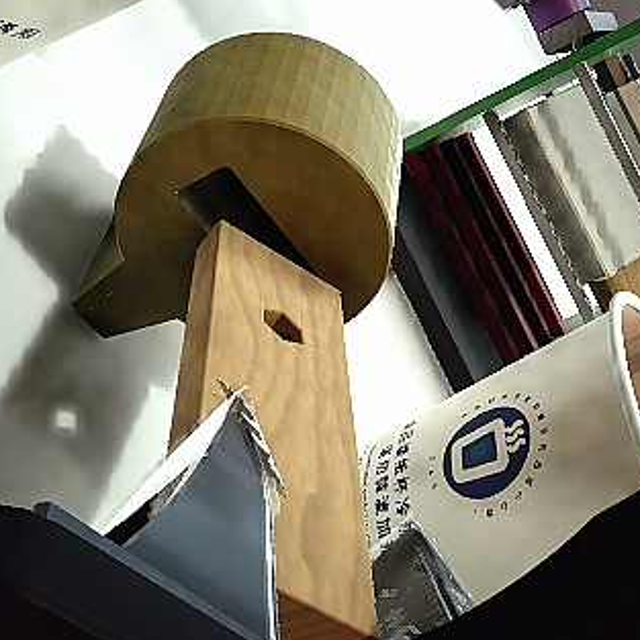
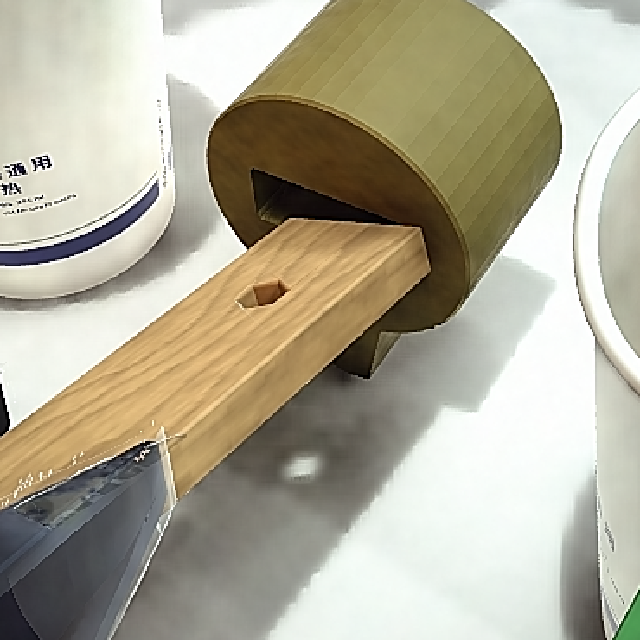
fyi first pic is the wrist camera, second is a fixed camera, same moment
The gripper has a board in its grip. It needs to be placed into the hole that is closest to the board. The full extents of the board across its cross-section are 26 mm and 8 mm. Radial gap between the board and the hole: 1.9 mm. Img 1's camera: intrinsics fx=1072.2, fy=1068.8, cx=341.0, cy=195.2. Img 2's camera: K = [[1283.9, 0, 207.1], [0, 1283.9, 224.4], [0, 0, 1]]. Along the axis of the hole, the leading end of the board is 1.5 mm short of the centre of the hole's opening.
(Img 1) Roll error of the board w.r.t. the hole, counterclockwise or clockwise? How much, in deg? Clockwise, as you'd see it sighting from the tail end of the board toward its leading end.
Counterclockwise, 20°

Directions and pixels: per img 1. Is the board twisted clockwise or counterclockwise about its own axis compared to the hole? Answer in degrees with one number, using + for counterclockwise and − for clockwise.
20
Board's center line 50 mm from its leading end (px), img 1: (267,445)
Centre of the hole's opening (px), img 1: (251,240)

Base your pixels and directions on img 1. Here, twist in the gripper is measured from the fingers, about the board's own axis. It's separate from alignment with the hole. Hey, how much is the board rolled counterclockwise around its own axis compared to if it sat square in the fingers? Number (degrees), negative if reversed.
7
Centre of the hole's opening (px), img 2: (329,222)
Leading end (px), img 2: (359,242)
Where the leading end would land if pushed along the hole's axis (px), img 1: (270,266)

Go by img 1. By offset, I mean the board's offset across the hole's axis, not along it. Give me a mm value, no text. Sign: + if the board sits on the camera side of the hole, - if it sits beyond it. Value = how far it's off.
-4.4
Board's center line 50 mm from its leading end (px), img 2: (152,413)
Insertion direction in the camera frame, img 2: [0.57, -0.64, 0.52]
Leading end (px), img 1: (269,271)
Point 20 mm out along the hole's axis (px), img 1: (230,313)

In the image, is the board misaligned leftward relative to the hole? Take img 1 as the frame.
No

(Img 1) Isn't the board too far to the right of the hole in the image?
Yes
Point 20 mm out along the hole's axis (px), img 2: (261,304)
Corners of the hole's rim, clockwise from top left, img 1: (173,193), (227,164), (326,285), (273,310)
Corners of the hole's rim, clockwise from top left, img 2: (249,166), (410,227), (412,279), (257,217)

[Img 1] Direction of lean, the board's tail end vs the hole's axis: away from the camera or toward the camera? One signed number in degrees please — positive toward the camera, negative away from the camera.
12

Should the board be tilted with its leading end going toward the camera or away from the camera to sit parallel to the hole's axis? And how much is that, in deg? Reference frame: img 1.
Toward, 12°
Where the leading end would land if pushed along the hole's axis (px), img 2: (363,236)

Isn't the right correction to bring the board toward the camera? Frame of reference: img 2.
No

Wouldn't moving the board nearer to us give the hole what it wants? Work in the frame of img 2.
No
